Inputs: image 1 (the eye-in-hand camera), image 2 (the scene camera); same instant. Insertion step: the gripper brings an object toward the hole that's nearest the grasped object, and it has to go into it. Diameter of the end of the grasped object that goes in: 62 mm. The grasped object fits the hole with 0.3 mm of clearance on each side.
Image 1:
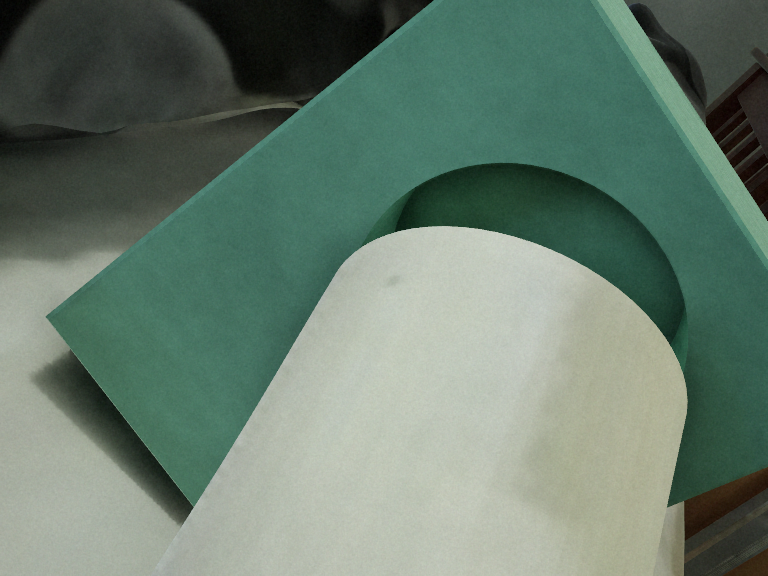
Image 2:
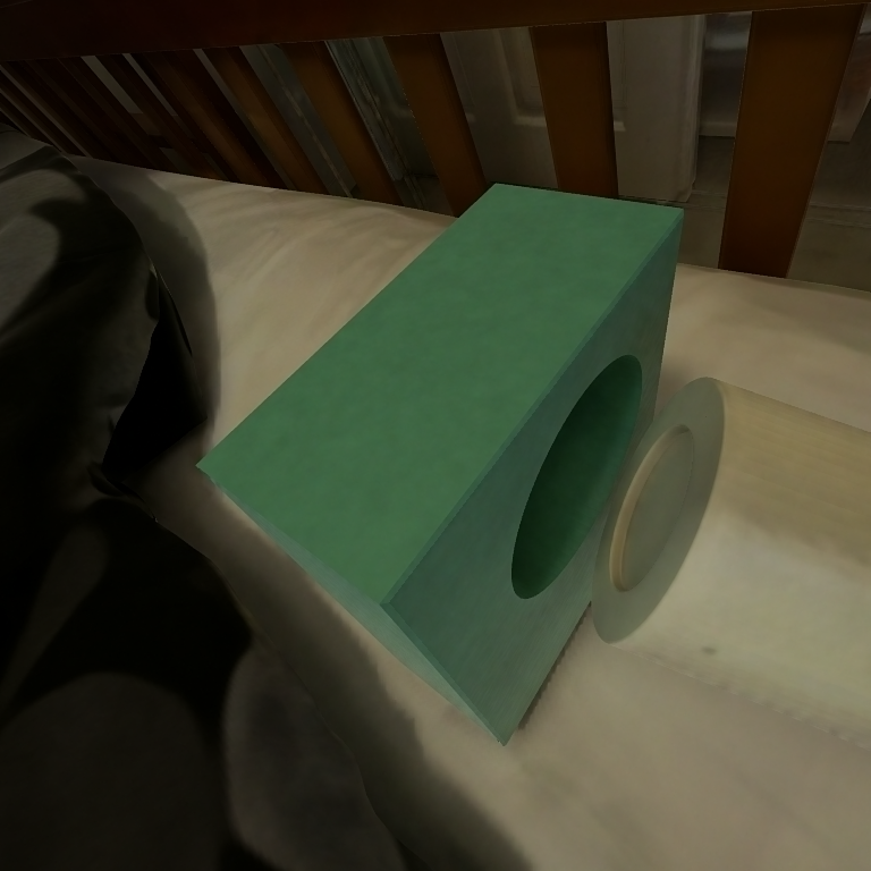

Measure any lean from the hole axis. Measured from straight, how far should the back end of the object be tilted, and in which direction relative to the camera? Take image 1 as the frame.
25°, toward the camera
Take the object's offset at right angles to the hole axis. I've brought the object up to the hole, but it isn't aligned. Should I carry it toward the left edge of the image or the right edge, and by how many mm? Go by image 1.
The left edge, 0.6 mm
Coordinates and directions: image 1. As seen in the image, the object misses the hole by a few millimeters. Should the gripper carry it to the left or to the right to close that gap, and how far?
To the left, 0.6 mm
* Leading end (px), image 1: (495, 367)
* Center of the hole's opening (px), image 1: (507, 331)
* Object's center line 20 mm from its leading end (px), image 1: (455, 463)
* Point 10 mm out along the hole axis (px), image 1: (497, 353)
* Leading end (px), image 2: (645, 506)
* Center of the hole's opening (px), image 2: (583, 481)
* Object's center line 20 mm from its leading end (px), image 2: (733, 539)
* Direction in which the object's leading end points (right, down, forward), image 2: [-0.93, -0.36, 0.11]
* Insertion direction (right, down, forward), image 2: [-0.77, -0.37, 0.52]
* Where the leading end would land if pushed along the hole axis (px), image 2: (584, 478)
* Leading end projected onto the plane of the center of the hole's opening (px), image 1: (510, 332)
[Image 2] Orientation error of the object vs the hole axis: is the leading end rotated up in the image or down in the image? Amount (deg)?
3° down
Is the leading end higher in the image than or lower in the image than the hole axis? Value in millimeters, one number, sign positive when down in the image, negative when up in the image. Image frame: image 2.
-0.6
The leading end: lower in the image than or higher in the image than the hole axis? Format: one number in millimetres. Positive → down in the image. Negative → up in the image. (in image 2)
-0.6
